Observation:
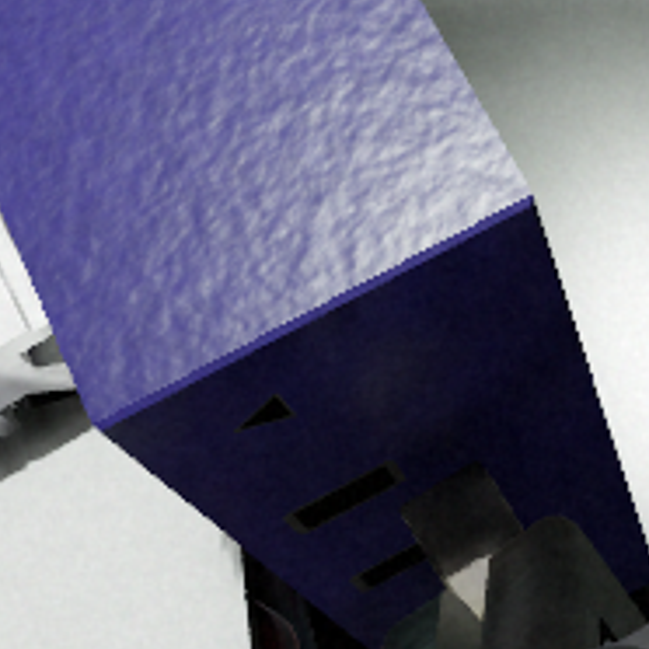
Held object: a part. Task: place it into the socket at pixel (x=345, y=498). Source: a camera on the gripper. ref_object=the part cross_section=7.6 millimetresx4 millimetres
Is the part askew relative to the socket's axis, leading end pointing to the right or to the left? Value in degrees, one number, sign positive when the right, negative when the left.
-5

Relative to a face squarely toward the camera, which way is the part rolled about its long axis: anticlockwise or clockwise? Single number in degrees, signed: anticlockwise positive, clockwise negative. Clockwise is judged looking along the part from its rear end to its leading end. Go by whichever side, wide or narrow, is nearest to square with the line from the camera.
+4

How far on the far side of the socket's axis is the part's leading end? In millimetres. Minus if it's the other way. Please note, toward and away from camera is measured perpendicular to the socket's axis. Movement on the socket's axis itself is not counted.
-1

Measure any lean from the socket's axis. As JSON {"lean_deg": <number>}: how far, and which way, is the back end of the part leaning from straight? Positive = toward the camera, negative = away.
{"lean_deg": -8}

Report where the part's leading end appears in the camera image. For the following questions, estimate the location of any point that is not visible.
(440, 485)

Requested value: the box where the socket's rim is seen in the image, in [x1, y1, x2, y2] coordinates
[291, 465, 397, 530]

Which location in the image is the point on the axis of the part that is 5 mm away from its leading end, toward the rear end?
(472, 538)

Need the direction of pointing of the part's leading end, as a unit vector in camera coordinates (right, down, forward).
[-0.53, -0.82, 0.20]

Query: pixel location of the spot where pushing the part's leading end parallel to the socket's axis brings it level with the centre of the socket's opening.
(423, 452)

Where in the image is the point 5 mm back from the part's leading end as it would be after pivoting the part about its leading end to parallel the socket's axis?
(467, 538)

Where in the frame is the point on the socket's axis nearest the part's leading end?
(362, 531)
